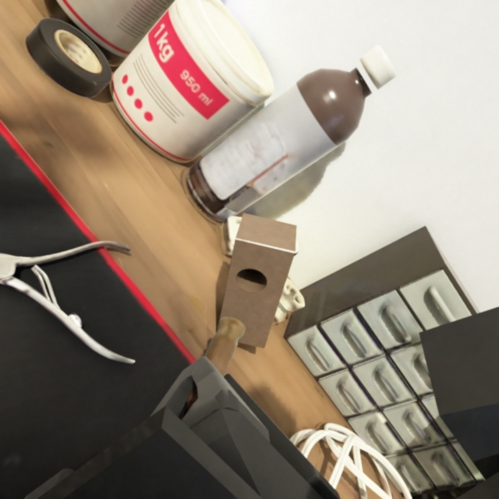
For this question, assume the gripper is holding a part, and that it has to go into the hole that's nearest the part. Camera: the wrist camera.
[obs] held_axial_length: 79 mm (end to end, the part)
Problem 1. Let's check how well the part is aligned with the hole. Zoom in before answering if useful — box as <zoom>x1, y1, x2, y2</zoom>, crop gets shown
<zoom>180, 230, 340, 390</zoom>
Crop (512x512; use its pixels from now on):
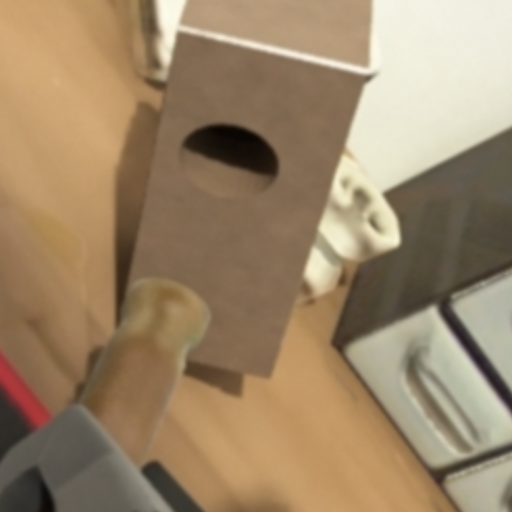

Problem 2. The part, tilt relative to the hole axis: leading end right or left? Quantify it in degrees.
8° right

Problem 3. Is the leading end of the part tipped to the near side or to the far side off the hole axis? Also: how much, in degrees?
4° to the near side

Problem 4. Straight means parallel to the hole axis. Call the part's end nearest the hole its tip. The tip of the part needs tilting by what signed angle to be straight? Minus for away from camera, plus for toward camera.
-4°

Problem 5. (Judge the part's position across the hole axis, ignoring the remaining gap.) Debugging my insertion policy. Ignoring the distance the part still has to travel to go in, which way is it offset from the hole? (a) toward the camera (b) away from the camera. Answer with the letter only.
b

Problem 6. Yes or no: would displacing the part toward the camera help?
Yes

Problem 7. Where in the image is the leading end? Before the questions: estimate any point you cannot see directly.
(171, 302)

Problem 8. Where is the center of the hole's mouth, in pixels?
(228, 162)

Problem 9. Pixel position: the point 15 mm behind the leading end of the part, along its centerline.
(143, 367)

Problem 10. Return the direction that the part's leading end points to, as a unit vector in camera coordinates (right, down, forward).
[0.28, -0.57, 0.77]

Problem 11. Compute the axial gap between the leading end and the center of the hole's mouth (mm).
34.9

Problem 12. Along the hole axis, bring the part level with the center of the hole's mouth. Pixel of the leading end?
(200, 178)
